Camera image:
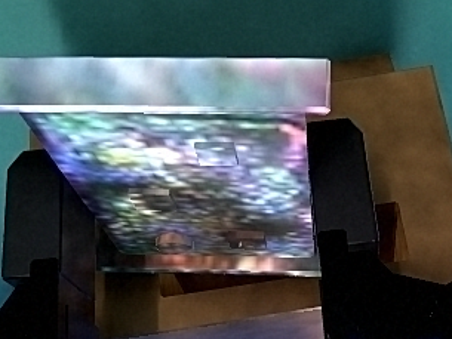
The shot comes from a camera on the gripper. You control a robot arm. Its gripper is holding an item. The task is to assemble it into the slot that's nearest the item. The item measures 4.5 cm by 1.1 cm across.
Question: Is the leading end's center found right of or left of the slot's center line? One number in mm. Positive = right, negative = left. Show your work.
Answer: Leading end at [218, 245], slot at [280, 248]
Gap along the axis ≈ 5.1 mm
Pushed straight in, it lands at [222, 255]
Its miss has a component of 57.6 px left
Scale that way ≈ 5.43 px/mm
Offset = 57.6 / 5.43 = 10.6 mm
Final answer: -10.6

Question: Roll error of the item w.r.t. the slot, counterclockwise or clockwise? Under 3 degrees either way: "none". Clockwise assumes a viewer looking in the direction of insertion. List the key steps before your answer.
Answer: Across its leading end, its midline runs from [95, 243] to [344, 247]
Matched to the slot, that would run from [95, 264] to [342, 227]
So it's rolled about 10° clockwise
Final answer: Clockwise

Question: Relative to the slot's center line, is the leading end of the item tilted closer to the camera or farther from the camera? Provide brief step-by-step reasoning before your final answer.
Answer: If it were straight, the item would be seen about 23° from end-on
It's seen about 19° from end-on
Its rear end leans 23 - 19 = 4° closer to the camera, so its leading end points farther from the camera
Final answer: Farther

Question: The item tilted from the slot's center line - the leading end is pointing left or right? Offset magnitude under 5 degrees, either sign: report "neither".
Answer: neither

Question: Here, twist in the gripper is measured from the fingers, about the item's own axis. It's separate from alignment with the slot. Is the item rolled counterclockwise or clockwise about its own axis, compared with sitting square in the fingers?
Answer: Clockwise
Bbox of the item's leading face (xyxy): [92, 214, 344, 277]
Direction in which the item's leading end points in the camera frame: [0.07, 0.37, 0.93]
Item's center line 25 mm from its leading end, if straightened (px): [196, 186]
